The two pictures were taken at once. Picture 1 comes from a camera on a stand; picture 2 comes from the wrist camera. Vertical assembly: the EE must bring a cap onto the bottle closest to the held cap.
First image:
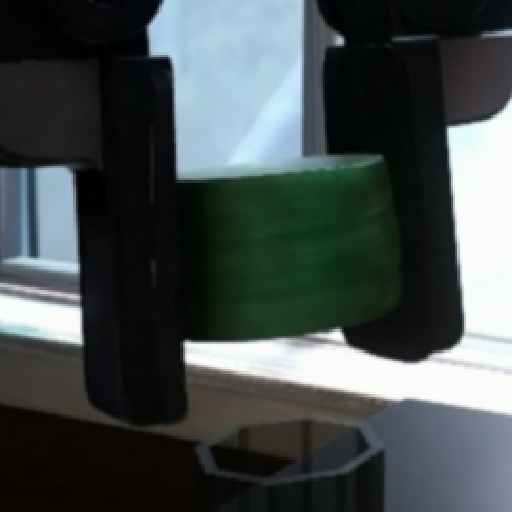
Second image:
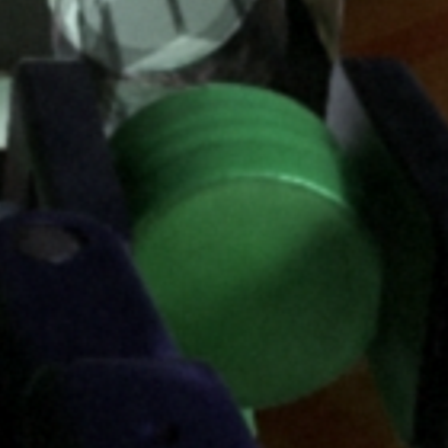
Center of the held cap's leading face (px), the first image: (287, 319)
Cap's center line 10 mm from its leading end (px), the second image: (232, 252)
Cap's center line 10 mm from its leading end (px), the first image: (279, 232)

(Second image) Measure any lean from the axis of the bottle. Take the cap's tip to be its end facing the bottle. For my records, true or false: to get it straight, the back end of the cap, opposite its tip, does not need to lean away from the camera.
False
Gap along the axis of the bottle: 15.0 mm
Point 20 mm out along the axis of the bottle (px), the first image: (291, 276)
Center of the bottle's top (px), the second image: (194, 111)

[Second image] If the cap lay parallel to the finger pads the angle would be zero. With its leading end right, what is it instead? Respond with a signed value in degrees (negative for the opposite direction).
1
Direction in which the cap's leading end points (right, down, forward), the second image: [0.00, -0.40, 0.92]

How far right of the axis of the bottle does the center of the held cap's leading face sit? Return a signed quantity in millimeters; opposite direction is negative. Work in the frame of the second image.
-0.4
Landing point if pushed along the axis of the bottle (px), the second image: (189, 111)
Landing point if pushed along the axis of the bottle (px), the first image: (286, 447)
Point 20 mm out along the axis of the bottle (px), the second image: (230, 231)
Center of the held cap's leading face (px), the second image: (216, 198)
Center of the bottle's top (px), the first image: (290, 447)

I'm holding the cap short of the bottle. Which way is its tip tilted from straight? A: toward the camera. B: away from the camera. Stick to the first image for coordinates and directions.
A
